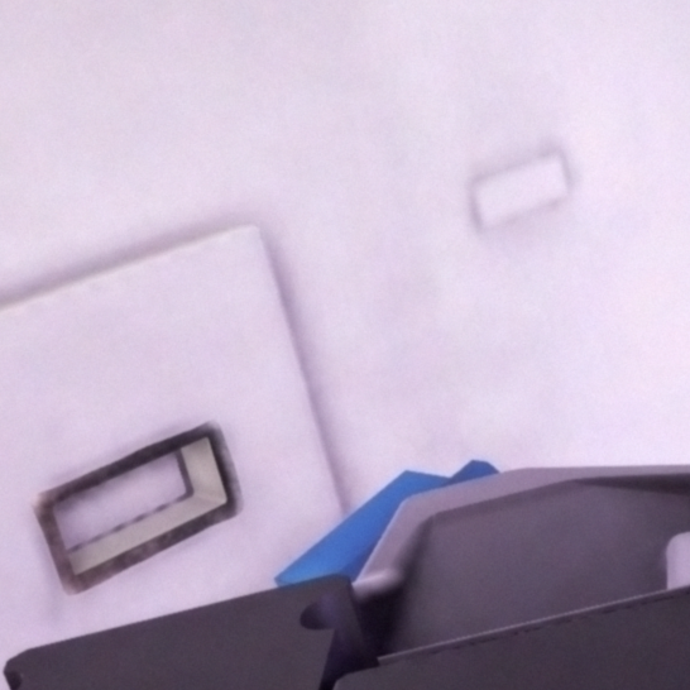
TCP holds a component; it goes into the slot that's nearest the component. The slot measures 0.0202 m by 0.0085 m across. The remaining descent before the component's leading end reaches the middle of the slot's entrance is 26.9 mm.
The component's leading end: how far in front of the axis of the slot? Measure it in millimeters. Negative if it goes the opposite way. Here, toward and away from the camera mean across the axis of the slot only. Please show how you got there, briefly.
Leading end at [355, 549], slot at [145, 504]
Gap along the axis ≈ 26.9 mm
Pushed straight in, it lands at [218, 517]
Its miss has a component of 74.6 px away from the viewer
Scale that way ≈ 7.89 px/mm
Offset = 74.6 / 7.89 = 9.5 mm
Answer: -9.5
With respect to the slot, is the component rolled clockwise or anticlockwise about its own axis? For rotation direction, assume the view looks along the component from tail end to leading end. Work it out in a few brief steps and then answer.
Across its leading end, its midline runs from [288, 606] to [418, 496]
Matched to the slot, that would run from [281, 589] to [424, 511]
So it's rolled about 11° anticlockwise
Answer: Anticlockwise
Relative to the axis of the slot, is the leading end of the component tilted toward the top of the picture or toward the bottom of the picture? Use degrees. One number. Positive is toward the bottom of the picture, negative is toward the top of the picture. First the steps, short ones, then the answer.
Leading end at [355, 549]
10 mm back along its center line: [418, 564]
If it were straight, that would be at [418, 563]
The difference has a component of 0.8 px toward the bottom of the picture
At about 10.89 px/mm, that's 0.8 / 10.89 = 0.1 mm
Its tail end leans asin(0.1 / 10) = 1° that way, so its leading end points toward the top of the picture
Answer: -1
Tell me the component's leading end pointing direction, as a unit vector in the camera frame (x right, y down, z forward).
[-0.61, -0.05, 0.79]
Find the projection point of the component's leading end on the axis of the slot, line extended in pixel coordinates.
[275, 535]
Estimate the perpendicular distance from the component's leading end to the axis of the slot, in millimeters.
9.5 mm
